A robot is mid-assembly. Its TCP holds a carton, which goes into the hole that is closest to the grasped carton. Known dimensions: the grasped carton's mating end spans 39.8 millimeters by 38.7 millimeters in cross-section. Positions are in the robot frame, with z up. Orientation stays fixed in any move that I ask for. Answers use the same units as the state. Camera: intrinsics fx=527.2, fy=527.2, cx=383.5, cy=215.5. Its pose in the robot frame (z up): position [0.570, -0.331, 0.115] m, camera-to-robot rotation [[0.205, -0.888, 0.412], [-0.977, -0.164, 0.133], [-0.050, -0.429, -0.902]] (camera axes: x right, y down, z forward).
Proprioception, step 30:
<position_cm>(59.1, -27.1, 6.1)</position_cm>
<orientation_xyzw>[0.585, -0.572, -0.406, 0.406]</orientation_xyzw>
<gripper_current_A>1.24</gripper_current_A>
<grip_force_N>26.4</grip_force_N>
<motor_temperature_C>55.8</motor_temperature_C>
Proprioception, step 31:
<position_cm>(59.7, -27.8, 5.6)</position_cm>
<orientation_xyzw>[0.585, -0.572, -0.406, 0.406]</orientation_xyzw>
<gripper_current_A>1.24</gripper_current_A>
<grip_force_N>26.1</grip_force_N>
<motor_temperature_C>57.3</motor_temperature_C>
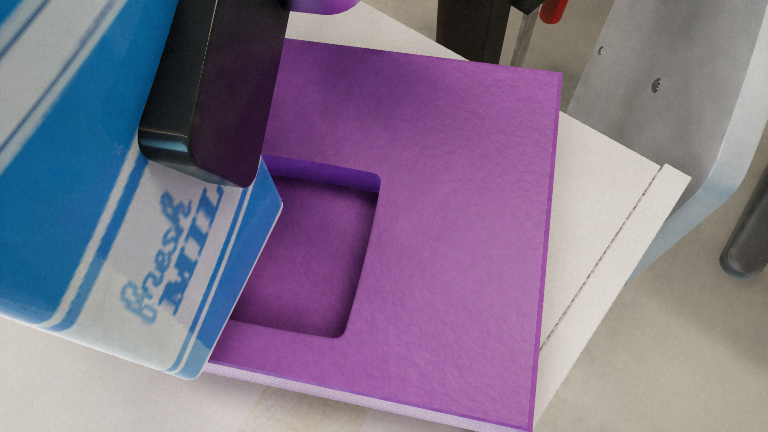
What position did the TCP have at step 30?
(59.1, -27.1, 6.1)

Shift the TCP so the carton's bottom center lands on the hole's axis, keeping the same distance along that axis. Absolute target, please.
(61.2, -29.4, 5.6)

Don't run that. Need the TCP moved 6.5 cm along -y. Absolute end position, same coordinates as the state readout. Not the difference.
(59.7, -34.3, 5.6)
